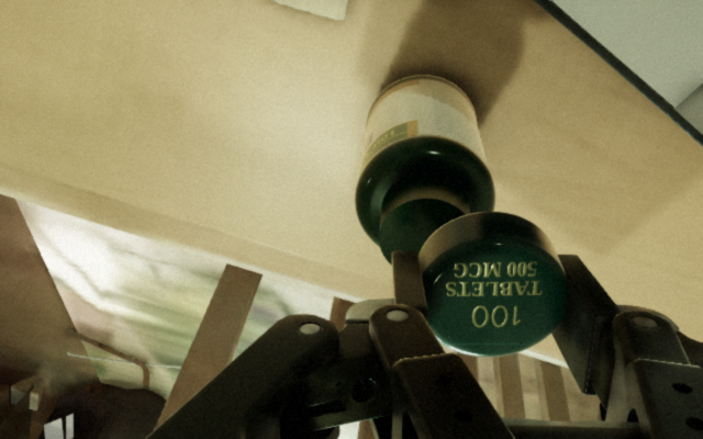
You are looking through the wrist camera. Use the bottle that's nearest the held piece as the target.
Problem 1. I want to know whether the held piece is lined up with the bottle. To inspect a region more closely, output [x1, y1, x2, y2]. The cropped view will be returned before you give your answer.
[280, 0, 670, 390]
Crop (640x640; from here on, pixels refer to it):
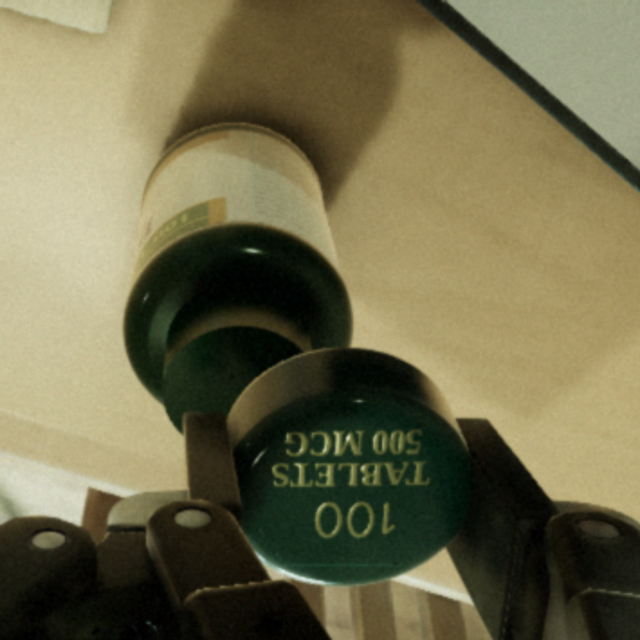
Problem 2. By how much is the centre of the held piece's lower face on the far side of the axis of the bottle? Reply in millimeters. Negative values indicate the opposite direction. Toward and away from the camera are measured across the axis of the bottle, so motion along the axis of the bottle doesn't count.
-3.1
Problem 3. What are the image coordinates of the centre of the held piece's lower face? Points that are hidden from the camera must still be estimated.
(336, 443)
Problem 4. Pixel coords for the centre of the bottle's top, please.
(239, 393)
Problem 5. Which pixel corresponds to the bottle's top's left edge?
(162, 402)
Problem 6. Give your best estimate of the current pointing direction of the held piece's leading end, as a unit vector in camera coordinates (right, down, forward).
[0.08, -0.52, 0.85]
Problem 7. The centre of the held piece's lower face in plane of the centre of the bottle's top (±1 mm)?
no
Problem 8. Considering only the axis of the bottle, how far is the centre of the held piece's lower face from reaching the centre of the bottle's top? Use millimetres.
24.0 mm
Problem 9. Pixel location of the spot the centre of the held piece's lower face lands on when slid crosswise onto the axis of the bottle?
(243, 467)
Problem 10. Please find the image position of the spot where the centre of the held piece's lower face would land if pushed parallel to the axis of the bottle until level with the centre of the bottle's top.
(322, 371)
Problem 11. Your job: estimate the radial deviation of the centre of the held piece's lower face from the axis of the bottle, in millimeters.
16.7
